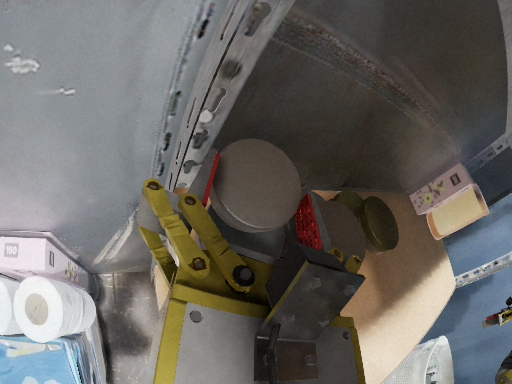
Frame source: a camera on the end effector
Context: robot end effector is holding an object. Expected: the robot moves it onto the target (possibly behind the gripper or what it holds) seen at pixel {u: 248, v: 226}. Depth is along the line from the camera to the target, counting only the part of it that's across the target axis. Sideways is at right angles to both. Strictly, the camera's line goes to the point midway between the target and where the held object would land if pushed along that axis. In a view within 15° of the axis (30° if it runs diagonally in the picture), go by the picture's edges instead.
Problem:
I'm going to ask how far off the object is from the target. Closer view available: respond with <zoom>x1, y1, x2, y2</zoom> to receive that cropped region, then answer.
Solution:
<zoom>120, 30, 370, 280</zoom>
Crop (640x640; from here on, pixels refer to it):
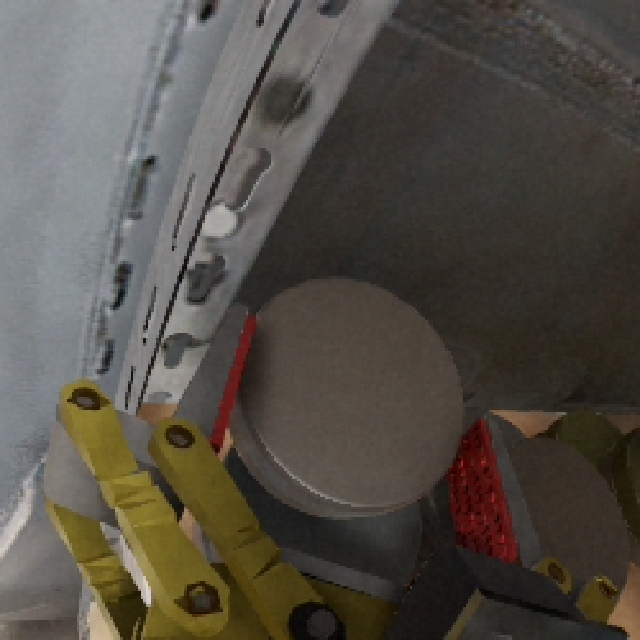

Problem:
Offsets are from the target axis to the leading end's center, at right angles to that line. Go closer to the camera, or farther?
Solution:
Closer.

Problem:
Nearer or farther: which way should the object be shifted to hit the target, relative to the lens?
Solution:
Nearer

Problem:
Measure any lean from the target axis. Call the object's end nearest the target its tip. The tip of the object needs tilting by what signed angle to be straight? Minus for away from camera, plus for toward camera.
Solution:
+10.4°

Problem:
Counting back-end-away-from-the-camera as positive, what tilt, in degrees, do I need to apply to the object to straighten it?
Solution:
10.4 degrees

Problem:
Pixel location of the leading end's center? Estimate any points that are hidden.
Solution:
(331, 410)

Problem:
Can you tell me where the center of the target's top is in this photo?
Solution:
(328, 504)

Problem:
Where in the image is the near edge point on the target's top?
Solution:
(258, 579)

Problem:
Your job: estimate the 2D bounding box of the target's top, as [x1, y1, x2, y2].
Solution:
[220, 406, 422, 613]

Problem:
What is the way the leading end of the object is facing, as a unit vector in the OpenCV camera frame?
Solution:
[-0.41, 0.30, 0.86]

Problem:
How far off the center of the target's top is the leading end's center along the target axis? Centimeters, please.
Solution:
1.54 cm

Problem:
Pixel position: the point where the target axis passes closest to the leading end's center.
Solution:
(348, 487)

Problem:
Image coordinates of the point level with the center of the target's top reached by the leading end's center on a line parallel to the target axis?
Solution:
(313, 430)

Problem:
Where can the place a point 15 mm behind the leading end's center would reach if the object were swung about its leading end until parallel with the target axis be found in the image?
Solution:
(350, 388)
